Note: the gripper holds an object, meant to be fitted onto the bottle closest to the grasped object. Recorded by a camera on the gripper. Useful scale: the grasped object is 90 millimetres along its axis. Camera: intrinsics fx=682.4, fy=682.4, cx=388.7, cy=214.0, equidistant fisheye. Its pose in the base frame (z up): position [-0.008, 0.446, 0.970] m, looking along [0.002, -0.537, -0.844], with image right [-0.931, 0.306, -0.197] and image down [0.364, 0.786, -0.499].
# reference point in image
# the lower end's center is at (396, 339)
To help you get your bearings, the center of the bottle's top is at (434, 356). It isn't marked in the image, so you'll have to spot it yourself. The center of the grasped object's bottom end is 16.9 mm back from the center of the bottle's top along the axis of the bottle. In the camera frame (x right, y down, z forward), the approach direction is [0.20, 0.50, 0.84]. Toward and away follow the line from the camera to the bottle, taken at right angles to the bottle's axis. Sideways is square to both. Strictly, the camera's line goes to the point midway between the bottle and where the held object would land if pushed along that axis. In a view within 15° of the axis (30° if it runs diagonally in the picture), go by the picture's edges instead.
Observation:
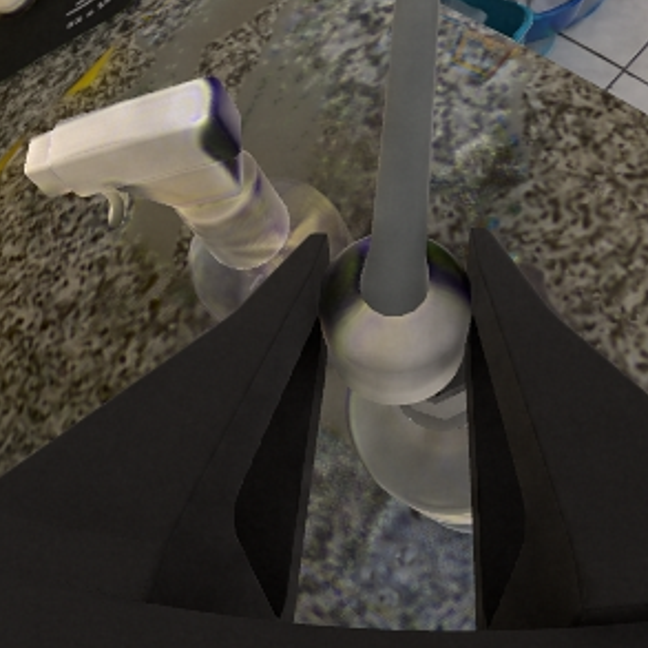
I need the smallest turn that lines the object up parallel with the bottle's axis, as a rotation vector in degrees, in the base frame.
[2, 10, 0]

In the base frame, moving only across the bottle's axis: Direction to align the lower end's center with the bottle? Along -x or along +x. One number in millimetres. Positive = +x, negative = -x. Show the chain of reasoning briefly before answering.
Move right ≈ 5.1 mm, along [-0.99, -0.10, 0.00]
Move farther from the camera ≈ -0.1 mm, along [0.10, -0.99, 0.00]
x: 5.1 × -0.99 + -0.1 × 0.1 = -5.1 mm
So: -5.1

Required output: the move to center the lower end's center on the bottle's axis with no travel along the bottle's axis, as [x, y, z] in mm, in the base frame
[-5.0, -0.4, 0.0]

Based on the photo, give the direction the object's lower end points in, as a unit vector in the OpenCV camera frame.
[0.02, 0.53, 0.85]

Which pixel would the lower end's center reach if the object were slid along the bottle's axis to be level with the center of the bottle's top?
(412, 367)

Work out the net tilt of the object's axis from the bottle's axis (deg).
10°
